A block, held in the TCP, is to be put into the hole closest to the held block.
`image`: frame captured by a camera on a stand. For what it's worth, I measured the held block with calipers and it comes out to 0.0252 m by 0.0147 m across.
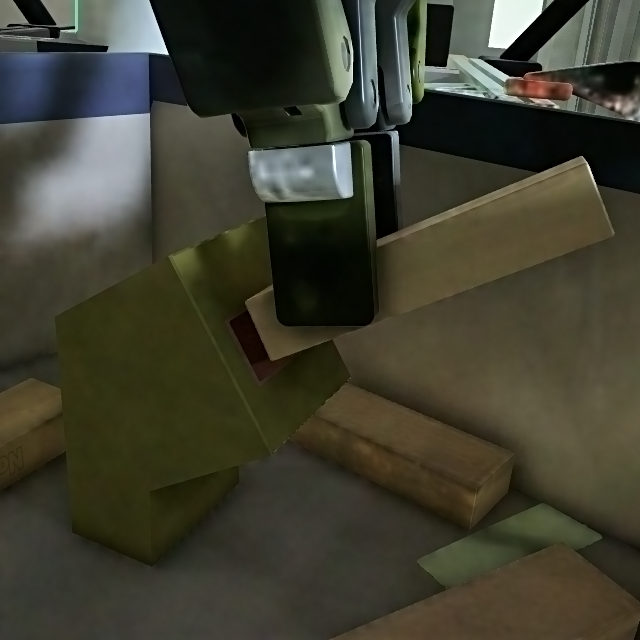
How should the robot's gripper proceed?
Swing the block's rear end 12 degrees to the near side, pivoting on its leading end. Shift the block 3 mm toward the bottom of the picture. Then push it straight in.

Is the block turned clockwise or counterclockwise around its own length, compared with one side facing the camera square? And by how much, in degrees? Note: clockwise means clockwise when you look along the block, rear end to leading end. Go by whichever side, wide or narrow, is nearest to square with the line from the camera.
6 degrees counterclockwise

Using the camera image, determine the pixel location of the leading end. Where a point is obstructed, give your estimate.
[276, 317]

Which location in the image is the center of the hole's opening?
[272, 332]

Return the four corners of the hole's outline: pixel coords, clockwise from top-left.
[228, 321], [284, 287], [311, 341], [259, 382]

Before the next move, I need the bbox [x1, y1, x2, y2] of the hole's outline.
[228, 287, 311, 382]

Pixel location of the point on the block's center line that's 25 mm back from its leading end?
[371, 280]

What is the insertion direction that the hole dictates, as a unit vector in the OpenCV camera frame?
[-0.78, 0.31, 0.54]

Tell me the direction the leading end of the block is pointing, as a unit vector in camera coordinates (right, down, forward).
[-0.87, 0.33, 0.36]

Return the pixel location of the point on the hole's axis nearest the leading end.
[281, 328]

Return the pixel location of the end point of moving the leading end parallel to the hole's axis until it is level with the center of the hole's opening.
[267, 321]

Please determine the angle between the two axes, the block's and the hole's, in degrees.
12
